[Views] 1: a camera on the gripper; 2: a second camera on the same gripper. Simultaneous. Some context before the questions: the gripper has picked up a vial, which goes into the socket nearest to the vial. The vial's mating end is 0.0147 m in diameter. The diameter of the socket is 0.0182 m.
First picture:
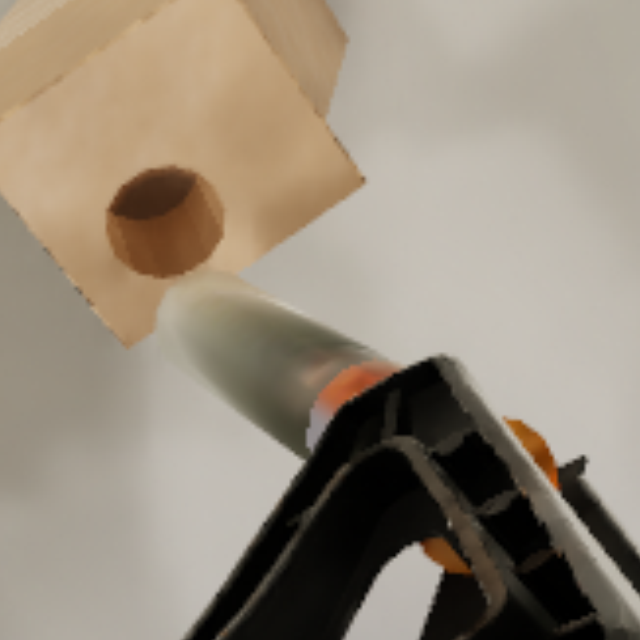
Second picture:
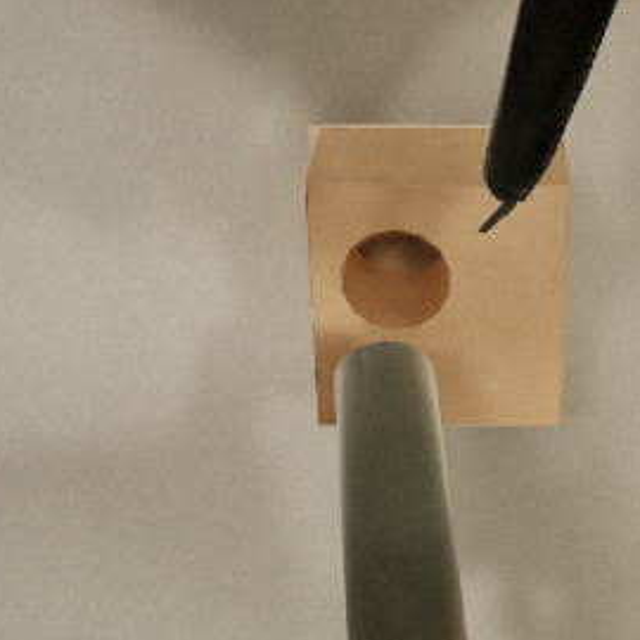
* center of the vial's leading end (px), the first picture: (205, 321)
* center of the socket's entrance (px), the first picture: (165, 222)
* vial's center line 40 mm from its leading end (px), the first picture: (321, 395)
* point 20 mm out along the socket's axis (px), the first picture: (190, 279)
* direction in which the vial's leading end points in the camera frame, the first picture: [-0.43, -0.02, 0.90]
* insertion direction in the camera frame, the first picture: [-0.29, -0.25, 0.93]
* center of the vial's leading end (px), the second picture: (384, 374)
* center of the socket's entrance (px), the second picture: (395, 280)
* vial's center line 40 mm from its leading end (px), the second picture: (403, 594)
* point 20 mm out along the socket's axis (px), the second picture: (389, 337)
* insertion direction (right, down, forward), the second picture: [-0.02, -0.47, 0.88]
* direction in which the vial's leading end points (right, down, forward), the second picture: [-0.12, -0.67, 0.73]
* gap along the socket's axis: 32.3 mm
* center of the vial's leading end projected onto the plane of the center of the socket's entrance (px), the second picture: (394, 278)
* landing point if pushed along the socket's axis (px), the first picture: (163, 225)
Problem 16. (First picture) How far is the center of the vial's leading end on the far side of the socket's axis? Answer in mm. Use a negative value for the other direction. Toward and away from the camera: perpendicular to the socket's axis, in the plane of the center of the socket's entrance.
0.3
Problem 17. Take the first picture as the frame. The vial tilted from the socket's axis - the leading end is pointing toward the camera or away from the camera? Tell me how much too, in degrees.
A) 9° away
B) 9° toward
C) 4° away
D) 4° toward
A
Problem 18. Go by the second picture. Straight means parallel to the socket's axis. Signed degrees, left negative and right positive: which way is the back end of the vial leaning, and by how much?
+8°
